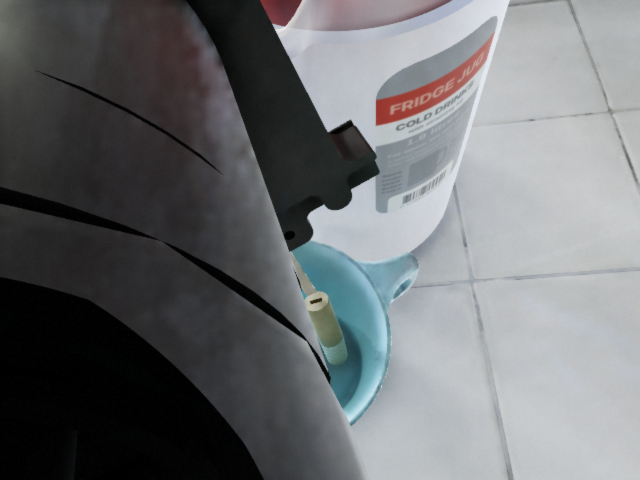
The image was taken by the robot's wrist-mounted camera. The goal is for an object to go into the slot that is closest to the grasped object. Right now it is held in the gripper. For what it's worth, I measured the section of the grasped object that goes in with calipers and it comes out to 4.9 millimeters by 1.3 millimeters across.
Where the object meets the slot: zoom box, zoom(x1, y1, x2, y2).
zoom(250, 230, 350, 330)
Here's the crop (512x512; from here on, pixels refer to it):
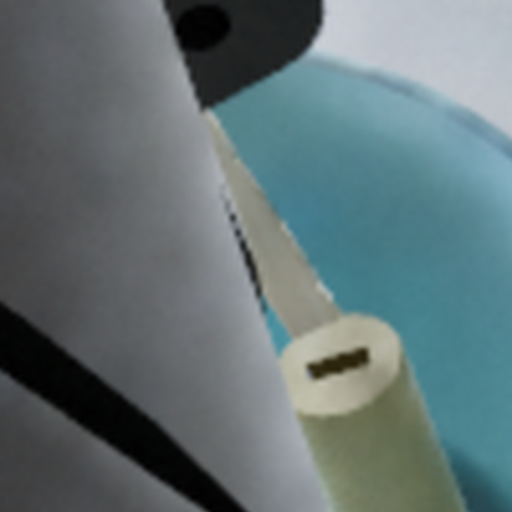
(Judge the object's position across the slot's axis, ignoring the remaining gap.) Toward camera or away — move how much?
2 mm toward the camera.
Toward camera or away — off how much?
2 mm away from the camera.
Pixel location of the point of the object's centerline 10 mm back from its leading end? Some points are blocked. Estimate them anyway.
(262, 243)
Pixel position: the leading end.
(316, 325)
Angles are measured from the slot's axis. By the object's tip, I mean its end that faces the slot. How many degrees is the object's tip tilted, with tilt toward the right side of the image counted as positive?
9°
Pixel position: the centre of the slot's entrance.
(337, 364)
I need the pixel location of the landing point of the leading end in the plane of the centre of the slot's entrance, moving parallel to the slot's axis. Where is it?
(327, 351)
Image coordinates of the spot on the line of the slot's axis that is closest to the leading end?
(326, 337)
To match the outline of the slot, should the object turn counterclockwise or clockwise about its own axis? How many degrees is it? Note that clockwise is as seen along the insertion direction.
Unclear from this view: probably between 1 degree clockwise and 30 degrees counterclockwise. I'd look again from closer, or from another side.
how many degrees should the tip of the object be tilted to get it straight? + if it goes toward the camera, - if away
-11°
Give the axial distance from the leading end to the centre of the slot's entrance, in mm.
4
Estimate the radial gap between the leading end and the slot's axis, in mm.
2
